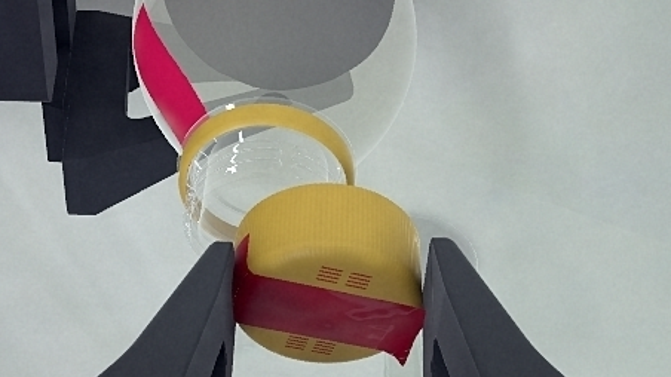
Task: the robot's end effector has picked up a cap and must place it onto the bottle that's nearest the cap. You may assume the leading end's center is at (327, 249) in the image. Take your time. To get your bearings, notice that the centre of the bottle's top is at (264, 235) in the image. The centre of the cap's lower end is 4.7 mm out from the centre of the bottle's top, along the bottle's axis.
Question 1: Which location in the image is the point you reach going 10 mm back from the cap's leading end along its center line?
(326, 298)
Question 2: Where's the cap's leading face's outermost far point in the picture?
(322, 305)
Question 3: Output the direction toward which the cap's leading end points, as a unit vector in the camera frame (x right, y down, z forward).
[0.00, -0.73, 0.69]
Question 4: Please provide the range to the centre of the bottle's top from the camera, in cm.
14.5 cm
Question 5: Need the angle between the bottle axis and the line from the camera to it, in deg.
44
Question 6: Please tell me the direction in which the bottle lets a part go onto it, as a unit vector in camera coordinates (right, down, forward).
[-0.01, -0.68, 0.73]
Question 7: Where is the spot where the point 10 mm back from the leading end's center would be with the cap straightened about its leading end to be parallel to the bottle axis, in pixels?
(327, 295)
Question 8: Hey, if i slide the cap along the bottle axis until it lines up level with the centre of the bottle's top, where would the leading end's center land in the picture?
(327, 229)
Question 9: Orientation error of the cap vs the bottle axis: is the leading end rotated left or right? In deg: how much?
1 degree right
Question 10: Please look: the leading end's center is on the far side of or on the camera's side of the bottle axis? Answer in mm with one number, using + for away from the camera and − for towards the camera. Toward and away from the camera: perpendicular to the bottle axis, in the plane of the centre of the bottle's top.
-2
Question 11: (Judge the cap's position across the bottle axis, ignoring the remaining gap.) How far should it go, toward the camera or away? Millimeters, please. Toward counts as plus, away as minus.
-2 mm
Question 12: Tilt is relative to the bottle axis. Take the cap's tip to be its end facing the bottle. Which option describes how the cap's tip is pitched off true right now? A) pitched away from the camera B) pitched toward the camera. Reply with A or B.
B
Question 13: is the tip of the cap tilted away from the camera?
no
